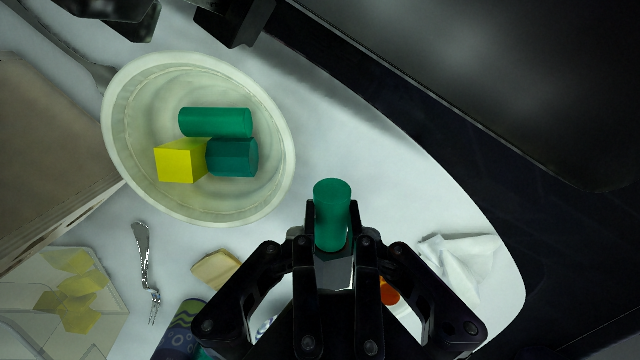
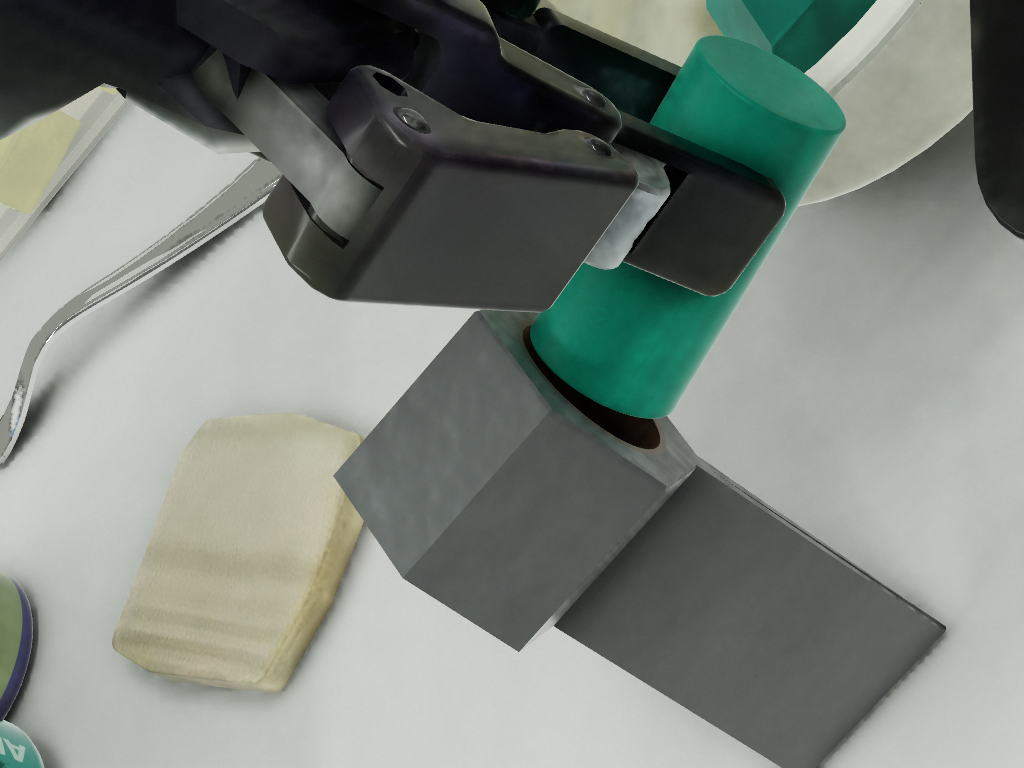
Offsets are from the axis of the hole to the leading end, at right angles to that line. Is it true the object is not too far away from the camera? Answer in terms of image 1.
Yes

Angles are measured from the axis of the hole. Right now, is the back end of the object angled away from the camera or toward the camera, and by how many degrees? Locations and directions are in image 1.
Toward the camera, 12 degrees

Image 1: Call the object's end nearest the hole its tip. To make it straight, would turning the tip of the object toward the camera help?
Yes
